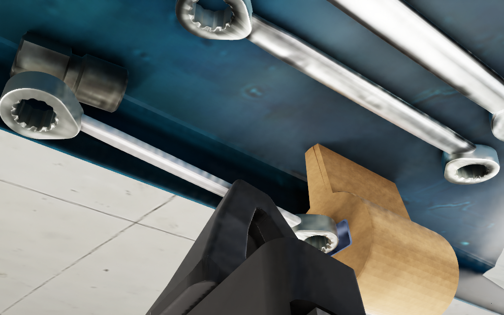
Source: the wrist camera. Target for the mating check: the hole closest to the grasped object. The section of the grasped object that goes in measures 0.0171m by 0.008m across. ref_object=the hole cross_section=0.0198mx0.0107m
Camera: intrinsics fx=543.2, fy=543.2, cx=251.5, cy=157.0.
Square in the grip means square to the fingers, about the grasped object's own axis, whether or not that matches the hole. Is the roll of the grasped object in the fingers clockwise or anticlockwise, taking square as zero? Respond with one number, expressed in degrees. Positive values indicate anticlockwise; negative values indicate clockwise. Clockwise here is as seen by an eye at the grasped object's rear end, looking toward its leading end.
-8
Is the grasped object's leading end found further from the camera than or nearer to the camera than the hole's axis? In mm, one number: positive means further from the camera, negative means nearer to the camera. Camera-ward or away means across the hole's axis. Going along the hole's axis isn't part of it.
-2.0
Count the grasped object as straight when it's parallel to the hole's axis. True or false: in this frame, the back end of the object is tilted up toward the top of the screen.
True
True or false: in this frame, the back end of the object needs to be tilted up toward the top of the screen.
False
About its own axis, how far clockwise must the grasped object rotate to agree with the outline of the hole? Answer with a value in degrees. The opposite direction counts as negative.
2
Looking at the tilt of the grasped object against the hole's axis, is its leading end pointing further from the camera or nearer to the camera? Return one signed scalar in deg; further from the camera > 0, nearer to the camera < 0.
-3
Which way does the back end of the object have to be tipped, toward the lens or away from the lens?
Toward the lens
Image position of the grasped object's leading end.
(330, 242)
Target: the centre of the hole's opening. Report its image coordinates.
(329, 243)
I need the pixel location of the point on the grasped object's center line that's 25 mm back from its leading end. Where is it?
(282, 220)
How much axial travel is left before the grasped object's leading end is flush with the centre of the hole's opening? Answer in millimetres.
1.2 mm
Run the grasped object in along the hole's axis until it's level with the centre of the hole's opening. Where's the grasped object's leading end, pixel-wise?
(333, 243)
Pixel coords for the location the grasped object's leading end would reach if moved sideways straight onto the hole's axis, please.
(327, 242)
